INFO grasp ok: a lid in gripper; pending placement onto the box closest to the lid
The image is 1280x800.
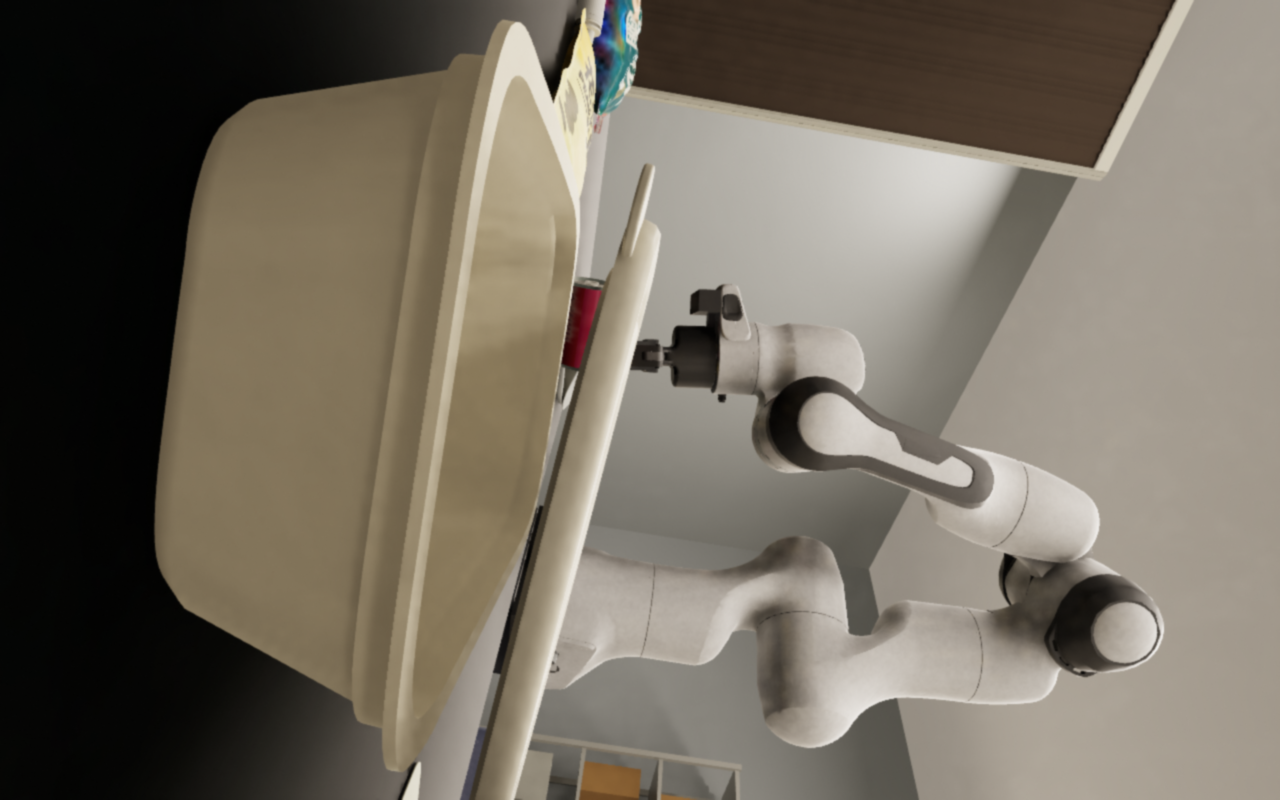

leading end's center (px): (574, 477)
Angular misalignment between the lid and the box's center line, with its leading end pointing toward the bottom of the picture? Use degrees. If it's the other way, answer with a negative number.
-5
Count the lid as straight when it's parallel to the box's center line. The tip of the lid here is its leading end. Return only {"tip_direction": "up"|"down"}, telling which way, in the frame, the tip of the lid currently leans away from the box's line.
{"tip_direction": "up"}
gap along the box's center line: 15.5 mm
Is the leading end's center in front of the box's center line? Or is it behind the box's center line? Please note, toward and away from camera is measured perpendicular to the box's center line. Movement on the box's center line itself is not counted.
behind
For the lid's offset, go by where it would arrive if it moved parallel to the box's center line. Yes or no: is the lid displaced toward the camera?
No
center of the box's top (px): (528, 381)
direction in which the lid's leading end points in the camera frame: [-0.97, -0.25, -0.02]
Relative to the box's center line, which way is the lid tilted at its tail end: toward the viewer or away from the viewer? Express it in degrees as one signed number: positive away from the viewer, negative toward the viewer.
0
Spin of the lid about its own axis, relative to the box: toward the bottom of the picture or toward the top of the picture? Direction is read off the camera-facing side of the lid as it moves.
down
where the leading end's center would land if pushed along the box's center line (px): (516, 468)
